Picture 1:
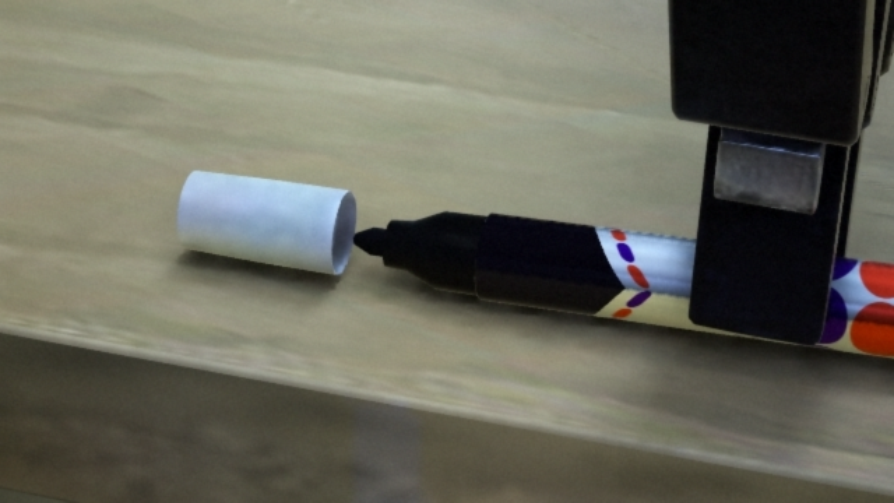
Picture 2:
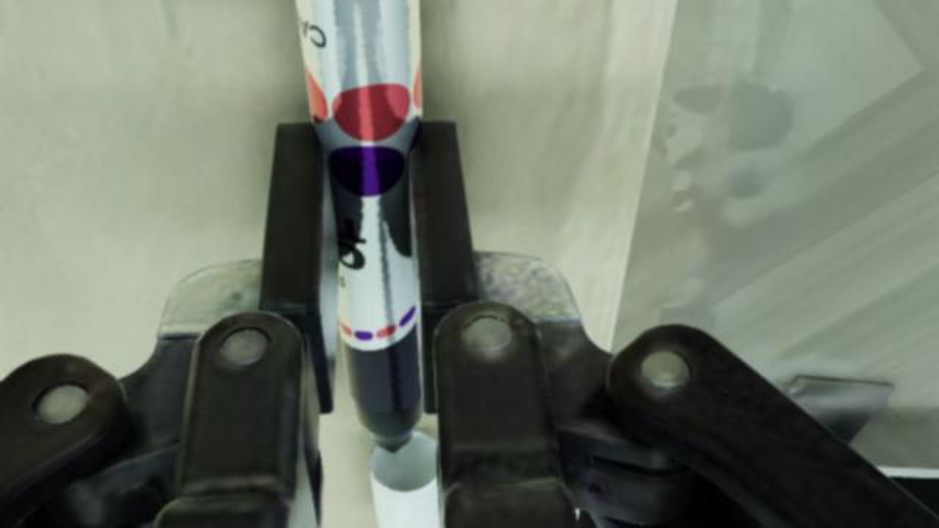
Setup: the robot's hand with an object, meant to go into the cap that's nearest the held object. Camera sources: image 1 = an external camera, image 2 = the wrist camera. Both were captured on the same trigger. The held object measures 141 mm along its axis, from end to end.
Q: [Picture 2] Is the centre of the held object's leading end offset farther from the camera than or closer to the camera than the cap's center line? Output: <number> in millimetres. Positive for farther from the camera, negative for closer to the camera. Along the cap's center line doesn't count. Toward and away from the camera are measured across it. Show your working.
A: Picture 2: leading end at (393, 450), cap at (406, 460)
Picture 1: leading end at (353, 238), cap at (344, 232)
Let g be the gap along the axis, d the offset away from picture 2's camera, and s the offset to the right in picture 2
s ≈ -2.3 mm
In picture 2 it looks 2.1 mm out along the axis: 0.55 g + 0.83 d + 0.01 s = 2.1
In picture 1 it looks 1.7 mm out along the axis: 0.97 g + 0.12 d - 0.23 s = 1.7
Solving: g = 1.0 mm, d = 1.9 mm
Answer: +1.9

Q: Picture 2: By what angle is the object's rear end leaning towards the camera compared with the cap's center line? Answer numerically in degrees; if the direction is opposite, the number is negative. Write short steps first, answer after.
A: If it were straight, the object would be seen about 34° from end-on
It's seen about 33° from end-on
Its rear end leans 34 - 33 = 1° closer to the camera, so its leading end points farther from the camera
Answer: +1
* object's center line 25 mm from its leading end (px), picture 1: (496, 257)
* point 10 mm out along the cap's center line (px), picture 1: (401, 241)
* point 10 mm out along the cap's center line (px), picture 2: (403, 430)
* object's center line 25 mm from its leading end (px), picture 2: (387, 373)
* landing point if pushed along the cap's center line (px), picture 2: (393, 453)
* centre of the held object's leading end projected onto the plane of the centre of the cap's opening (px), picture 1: (347, 237)
